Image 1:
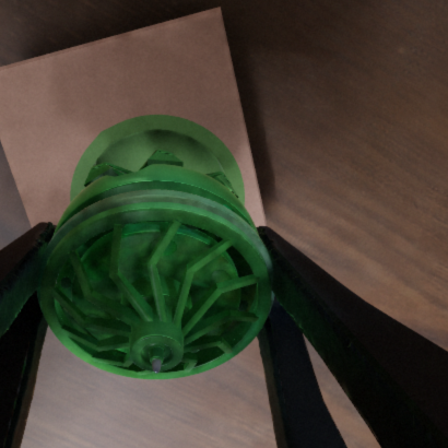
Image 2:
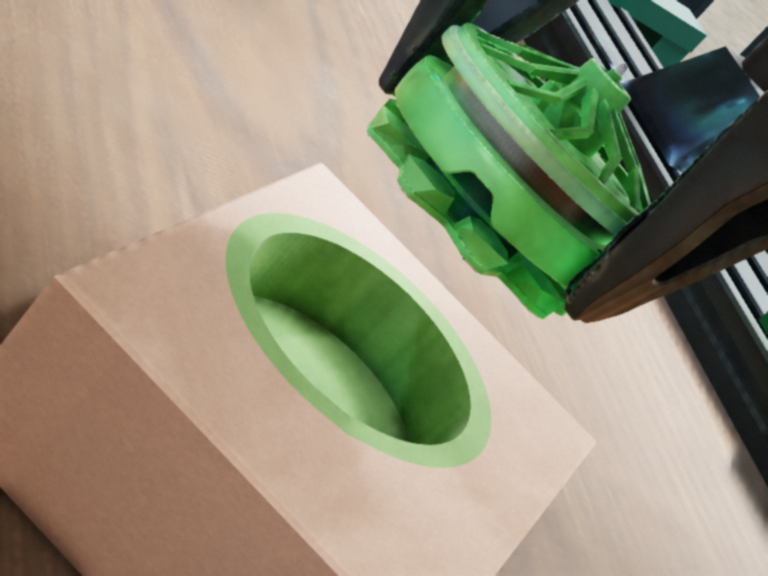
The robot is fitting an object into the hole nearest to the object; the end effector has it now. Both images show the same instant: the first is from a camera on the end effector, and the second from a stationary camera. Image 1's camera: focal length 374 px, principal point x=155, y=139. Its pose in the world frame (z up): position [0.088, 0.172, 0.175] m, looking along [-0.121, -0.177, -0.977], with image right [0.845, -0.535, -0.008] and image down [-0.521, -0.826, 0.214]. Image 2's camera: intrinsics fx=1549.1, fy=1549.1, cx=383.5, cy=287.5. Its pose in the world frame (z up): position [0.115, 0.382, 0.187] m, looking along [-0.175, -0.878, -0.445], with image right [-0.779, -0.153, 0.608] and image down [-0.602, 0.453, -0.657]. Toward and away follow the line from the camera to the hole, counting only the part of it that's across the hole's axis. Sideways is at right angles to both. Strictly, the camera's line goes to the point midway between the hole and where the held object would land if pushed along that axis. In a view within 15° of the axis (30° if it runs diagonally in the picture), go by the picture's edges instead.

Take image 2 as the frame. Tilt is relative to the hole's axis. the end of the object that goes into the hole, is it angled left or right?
left
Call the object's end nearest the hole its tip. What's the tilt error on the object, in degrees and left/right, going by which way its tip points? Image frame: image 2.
4° left
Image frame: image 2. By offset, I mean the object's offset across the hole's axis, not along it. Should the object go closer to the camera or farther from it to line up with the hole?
Farther
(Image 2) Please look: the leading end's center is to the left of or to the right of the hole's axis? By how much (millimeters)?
1.1 mm left
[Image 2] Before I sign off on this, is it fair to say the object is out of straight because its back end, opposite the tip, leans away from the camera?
Yes
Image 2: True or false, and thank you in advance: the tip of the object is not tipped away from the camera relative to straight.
True
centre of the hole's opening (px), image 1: x=156, y=200
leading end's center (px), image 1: x=155, y=232
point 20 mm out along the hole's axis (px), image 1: x=156, y=224
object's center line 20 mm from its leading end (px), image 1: x=155, y=289
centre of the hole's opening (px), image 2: x=363, y=335
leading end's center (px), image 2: x=464, y=218
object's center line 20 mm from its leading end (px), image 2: x=547, y=140
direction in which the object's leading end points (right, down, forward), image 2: [-0.70, 0.66, 0.27]
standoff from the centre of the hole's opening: 33.0 mm
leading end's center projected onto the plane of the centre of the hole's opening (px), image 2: x=352, y=338
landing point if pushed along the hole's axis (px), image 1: x=156, y=189
